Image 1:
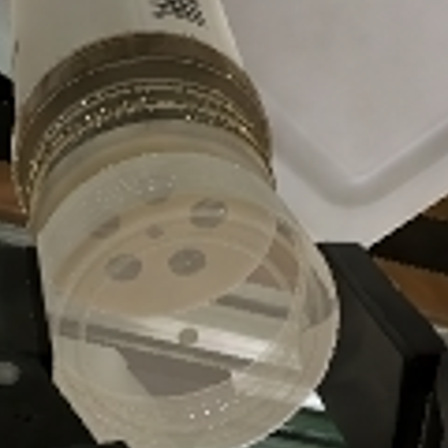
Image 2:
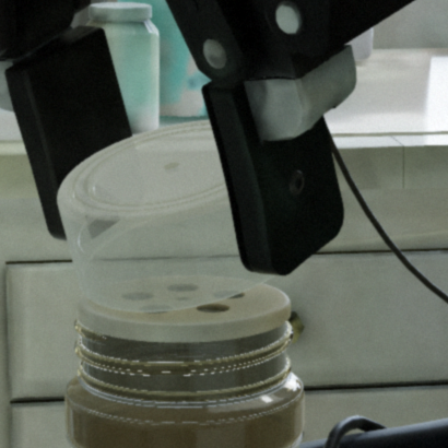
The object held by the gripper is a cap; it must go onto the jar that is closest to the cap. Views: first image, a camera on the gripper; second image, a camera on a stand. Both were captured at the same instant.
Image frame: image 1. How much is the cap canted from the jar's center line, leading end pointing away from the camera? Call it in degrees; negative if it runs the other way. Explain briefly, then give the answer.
If it were straight, the cap would be seen about 44° from end-on
It's seen about 28° from end-on
Its rear end leans 44 - 28 = 16° nearer to the camera, so its leading end points further from the camera
Answer: +16
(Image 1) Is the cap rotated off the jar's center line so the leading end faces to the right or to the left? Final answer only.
left
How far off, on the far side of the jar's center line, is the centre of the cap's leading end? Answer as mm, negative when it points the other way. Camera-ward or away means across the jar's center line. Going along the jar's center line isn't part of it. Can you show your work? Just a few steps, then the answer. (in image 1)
Image 1: leading end at (166, 283), jar at (155, 233)
Image 2: leading end at (193, 254), jar at (183, 297)
Let g be the gap along the axis, d the offset away from image 1's camera, and s the offset to the right in image 1
s ≈ 0.1 mm
In image 1 it looks 8.1 mm out along the axis: 0.67 g + 0.75 d = 8.1
In image 2 it looks 8.1 mm out along the axis: 0.97 g + 0.21 d + 0.11 s = 8.1
Solving: g = 7.4 mm, d = 4.2 mm
Answer: +4.2
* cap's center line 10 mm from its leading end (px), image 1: (178, 313)
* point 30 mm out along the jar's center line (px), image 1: (184, 373)
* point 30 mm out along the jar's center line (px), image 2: (181, 136)
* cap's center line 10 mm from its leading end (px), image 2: (181, 206)
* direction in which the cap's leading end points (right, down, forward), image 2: [0.21, 0.91, 0.35]
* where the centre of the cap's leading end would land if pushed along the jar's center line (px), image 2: (193, 292)
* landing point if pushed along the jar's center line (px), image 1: (159, 252)
